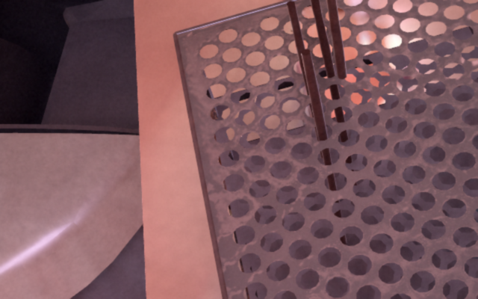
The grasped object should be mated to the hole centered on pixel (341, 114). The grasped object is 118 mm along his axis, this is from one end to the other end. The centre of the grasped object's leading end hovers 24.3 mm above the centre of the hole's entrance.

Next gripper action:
Tilt the grasped object's top 2.0° to the left and 3.7° toward the viewer, pivoting on its leading end. Shift the grasped object 2.9 mm to the left and 3.2 mm away from the viewer. Then guide it straight in.
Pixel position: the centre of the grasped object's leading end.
(342, 76)
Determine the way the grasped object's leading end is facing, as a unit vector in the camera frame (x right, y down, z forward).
[0.18, 0.66, 0.72]
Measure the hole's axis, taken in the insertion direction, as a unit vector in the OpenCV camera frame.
[0.21, 0.61, 0.76]
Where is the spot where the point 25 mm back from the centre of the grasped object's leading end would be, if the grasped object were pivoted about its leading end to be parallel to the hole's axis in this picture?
(332, 25)
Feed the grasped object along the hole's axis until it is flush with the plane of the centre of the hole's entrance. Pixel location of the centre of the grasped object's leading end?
(350, 119)
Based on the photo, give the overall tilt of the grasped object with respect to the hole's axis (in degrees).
4.2°
